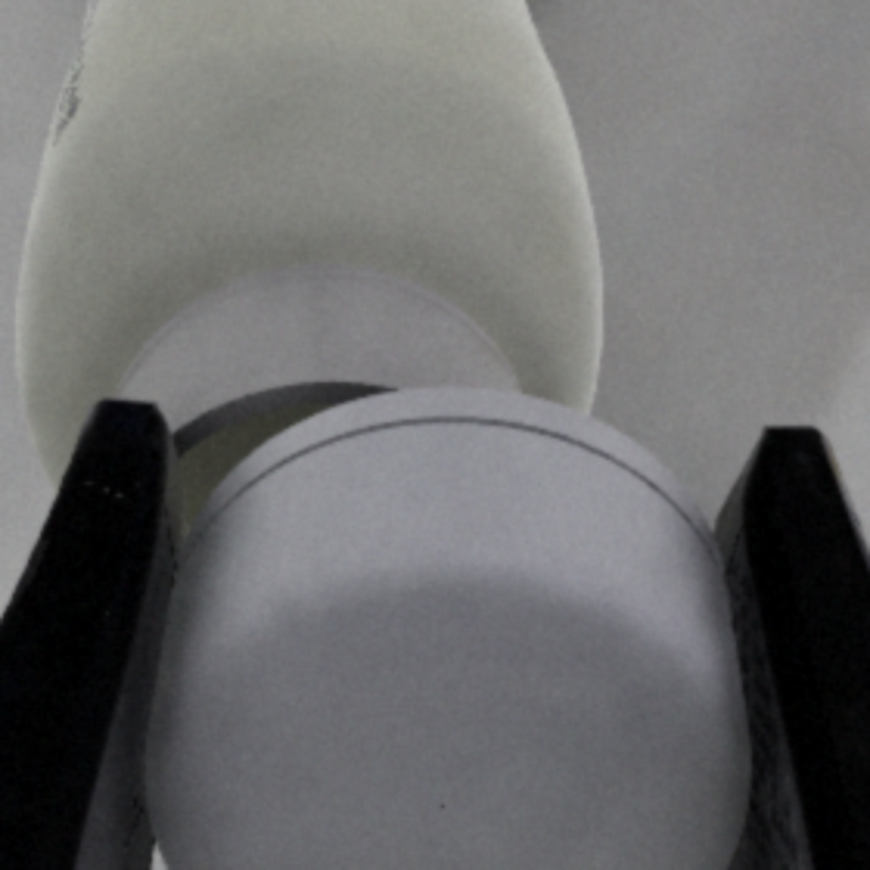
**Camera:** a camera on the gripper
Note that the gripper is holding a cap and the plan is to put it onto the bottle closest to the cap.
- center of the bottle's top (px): [325, 590]
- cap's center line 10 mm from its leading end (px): [449, 721]
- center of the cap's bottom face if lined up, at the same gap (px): [327, 626]
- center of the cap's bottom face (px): [450, 621]
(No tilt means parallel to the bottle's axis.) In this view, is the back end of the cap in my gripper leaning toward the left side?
Yes
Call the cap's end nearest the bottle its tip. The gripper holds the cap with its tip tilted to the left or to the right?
The tip is tilted to the right.
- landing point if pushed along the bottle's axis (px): [445, 585]
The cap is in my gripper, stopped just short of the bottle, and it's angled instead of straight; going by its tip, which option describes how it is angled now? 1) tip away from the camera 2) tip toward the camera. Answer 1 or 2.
2
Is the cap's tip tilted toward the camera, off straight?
Yes.
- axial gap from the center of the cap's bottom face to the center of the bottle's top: 5 mm
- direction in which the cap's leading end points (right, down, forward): [-0.03, -0.44, 0.90]
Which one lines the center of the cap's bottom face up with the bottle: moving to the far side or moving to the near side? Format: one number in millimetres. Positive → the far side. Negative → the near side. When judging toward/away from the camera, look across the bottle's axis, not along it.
-1
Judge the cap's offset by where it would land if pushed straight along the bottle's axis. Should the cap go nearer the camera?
Yes
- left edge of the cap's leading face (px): [172, 636]
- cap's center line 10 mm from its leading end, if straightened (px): [463, 708]
